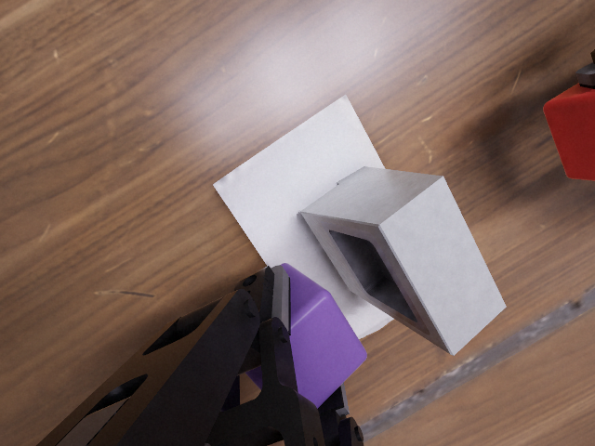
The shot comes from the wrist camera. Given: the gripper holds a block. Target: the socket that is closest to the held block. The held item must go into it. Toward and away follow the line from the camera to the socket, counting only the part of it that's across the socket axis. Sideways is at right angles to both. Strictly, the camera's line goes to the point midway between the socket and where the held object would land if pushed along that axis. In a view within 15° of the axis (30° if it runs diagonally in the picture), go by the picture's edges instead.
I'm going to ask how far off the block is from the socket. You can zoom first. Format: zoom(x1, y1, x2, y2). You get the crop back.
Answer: zoom(140, 156, 430, 446)
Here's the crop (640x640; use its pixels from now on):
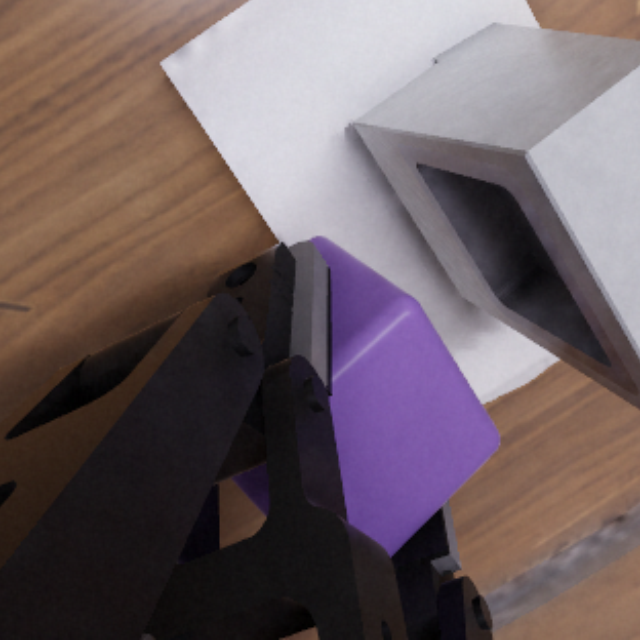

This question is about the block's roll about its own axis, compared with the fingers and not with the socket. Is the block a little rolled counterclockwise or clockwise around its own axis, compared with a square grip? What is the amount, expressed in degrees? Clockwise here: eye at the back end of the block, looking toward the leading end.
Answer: clockwise, 1°

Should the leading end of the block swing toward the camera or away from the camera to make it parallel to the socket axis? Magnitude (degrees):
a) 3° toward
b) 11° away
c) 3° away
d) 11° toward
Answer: a

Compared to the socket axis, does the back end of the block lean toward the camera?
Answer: yes

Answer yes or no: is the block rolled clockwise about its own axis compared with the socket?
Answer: yes

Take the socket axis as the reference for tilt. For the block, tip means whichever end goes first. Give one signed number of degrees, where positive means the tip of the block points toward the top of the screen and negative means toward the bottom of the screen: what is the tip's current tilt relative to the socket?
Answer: 3

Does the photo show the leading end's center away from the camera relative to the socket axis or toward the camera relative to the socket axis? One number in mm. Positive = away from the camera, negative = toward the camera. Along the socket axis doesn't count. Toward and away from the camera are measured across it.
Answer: 0.3
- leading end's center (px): [408, 328]
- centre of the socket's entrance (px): [503, 255]
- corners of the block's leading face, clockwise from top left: [320, 228], [419, 295], [509, 442], [400, 350]
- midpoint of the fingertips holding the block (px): [333, 367]
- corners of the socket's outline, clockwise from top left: [412, 161], [509, 187], [616, 372], [499, 303]
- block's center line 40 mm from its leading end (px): [255, 465]
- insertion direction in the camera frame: [0.80, -0.57, 0.20]
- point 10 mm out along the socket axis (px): [468, 284]
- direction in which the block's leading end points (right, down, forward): [0.76, -0.59, 0.27]
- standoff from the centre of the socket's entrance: 25.8 mm
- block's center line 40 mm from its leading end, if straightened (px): [249, 454]
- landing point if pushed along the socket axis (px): [501, 253]
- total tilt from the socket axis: 5°
